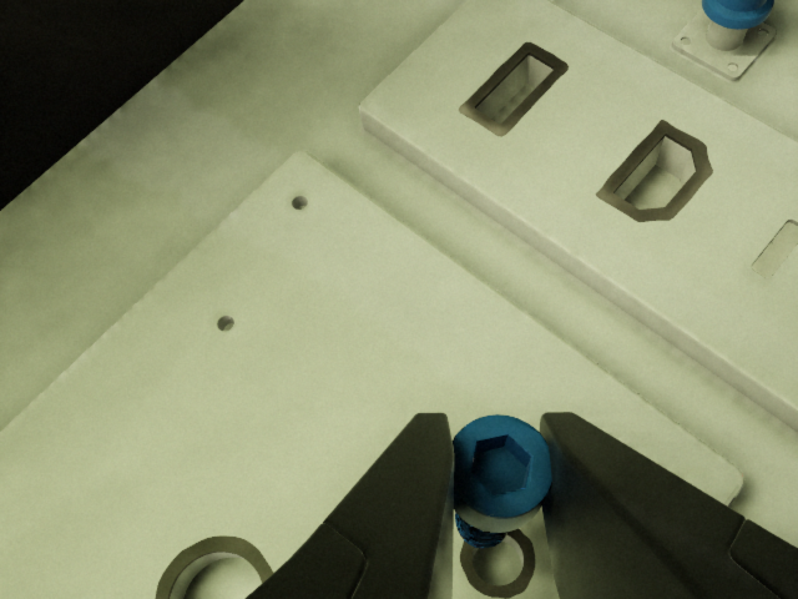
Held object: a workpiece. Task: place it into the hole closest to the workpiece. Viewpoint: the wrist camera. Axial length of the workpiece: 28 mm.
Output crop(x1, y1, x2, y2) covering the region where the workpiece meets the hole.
crop(380, 419, 560, 599)
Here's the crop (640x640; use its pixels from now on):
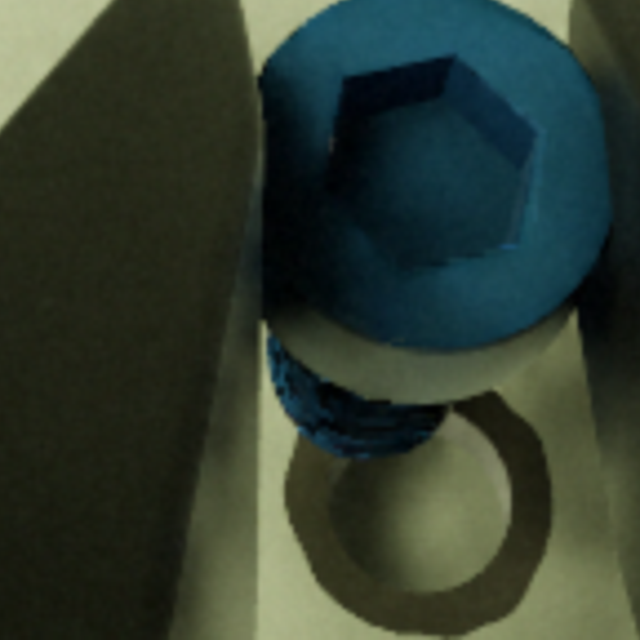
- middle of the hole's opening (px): [418, 496]
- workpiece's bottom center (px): [364, 359]
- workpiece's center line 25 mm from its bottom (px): [421, 186]
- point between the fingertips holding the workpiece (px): [354, 112]
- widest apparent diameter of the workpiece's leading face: 203 px
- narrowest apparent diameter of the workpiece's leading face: 192 px
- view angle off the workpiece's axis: 14°
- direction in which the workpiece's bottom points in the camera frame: [0.01, 0.47, 0.88]
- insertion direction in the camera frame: [0.09, 0.41, 0.91]

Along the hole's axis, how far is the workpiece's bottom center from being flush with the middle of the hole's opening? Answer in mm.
Hard to tell when looking along the axis: roughly 9 to 25 mm. A side view would help.
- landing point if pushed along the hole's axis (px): [364, 433]
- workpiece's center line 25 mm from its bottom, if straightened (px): [363, 233]

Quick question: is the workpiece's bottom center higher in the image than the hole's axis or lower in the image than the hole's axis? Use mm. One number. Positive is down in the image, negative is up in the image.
-2.9

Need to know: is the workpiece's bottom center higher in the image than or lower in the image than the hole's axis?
higher

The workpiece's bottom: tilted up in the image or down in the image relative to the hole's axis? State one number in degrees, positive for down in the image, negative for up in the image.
4

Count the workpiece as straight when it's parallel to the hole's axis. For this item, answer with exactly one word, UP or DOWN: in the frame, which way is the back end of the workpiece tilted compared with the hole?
UP

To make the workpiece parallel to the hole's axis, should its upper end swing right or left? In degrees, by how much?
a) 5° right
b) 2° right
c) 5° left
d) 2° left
c

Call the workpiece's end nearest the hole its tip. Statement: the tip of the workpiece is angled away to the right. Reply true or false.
false

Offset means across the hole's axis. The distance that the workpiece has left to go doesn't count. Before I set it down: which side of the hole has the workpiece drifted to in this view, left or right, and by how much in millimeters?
Left, 2.5 millimeters
